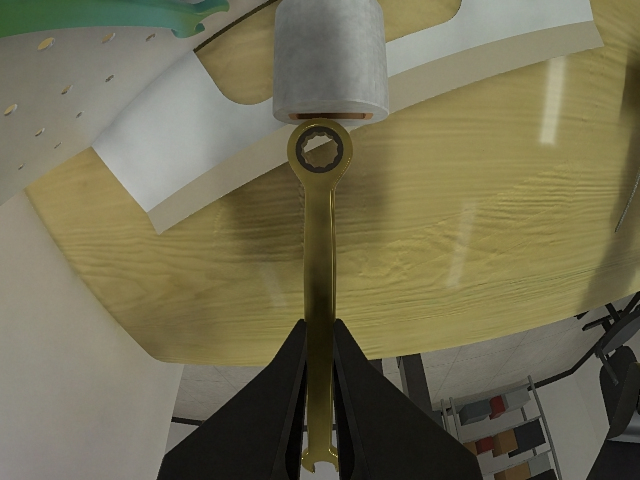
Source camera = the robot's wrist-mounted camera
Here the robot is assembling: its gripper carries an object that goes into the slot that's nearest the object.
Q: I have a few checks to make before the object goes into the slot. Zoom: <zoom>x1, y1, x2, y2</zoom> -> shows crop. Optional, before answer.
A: <zoom>180, 40, 470, 330</zoom>
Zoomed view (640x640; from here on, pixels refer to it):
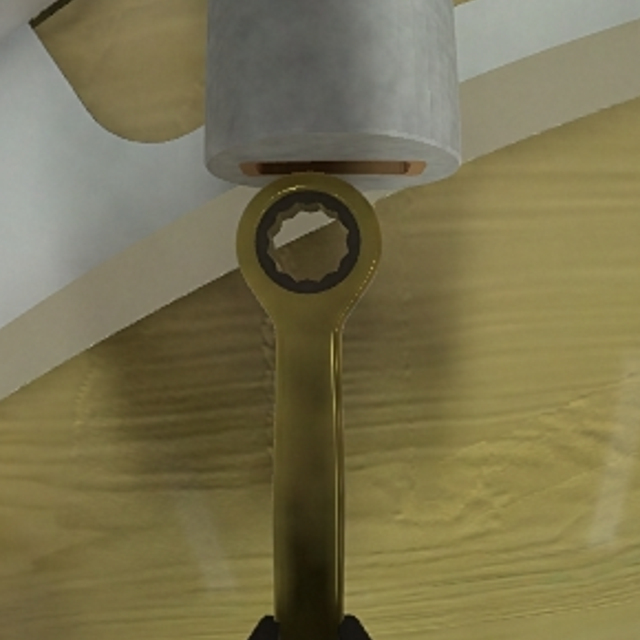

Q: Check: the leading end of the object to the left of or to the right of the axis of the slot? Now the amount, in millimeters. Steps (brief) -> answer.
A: Leading end at (309, 175), slot at (332, 167)
Gap along the axis ≈ 0.6 mm
Pushed straight in, it lands at (309, 171)
Its miss has a component of 23.6 px left
Scale that way ≈ 6.69 px/mm
Offset = 23.6 / 6.69 = 3.5 mm
So: Left, 3.5 mm

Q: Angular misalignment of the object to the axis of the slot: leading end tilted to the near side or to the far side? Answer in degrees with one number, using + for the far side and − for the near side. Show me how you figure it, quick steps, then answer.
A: Leading end at (309, 175)
50 mm back along its center line: (308, 500)
If it were straight, that would be at (312, 498)
The difference has a component of 1.9 px to the near side
At about 1.73 px/mm, that's 1.9 / 1.73 = 1.1 mm
Its rear end leans asin(1.1 / 50) = 1° that way, so its leading end points to the far side
So: 1

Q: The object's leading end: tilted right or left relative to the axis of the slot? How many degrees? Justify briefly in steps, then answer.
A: Leading end at (309, 175)
50 mm back along its center line: (308, 500)
If it were straight, that would be at (312, 498)
The difference has a component of 3.1 px left
At about 6.41 px/mm, that's 3.1 / 6.41 = 0.5 mm
Its rear end leans asin(0.5 / 50) = 1° that way, so its leading end points right
So: Right, 1°

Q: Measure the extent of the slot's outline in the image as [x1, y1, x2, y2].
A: [253, 162, 412, 175]

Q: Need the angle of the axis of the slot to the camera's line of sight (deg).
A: 76°

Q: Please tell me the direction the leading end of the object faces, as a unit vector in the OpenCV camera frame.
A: [0.00, -0.99, -0.16]

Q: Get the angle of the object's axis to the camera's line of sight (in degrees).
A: 76°

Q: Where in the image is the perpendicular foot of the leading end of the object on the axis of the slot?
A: (333, 171)
